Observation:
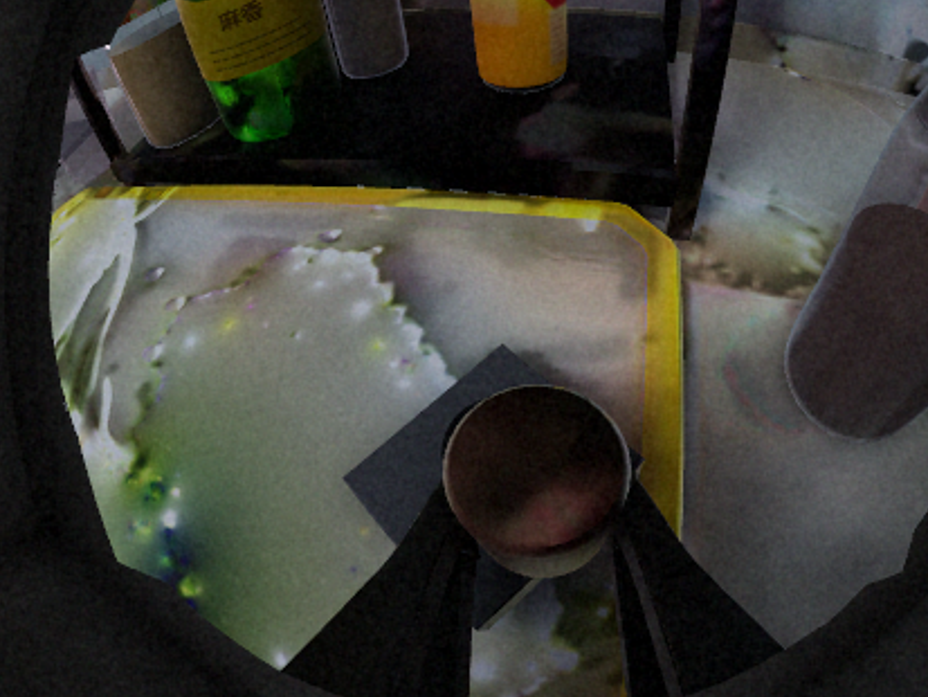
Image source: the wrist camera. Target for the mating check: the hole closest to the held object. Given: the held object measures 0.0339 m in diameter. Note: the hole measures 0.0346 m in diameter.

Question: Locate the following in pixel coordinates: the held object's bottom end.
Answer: [542, 511]

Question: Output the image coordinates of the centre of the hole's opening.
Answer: [502, 450]

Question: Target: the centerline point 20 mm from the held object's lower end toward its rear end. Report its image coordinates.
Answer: [539, 491]

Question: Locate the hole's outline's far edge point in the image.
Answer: [488, 397]

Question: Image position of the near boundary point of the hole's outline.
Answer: [518, 507]

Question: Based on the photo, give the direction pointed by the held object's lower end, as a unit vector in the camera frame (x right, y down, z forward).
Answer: [0.00, 0.66, 0.75]

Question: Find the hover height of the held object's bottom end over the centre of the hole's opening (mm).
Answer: 7.4 mm

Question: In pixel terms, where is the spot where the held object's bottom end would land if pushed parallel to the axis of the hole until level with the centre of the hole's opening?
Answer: [543, 517]

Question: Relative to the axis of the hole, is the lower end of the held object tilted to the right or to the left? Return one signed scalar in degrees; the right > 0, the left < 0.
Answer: -1

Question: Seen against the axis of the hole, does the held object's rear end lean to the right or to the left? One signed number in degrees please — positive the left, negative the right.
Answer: -1

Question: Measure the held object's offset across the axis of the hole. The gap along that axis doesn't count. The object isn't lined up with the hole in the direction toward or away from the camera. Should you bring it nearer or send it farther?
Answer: Farther

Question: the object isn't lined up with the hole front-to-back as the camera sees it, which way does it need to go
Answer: back, away from the camera
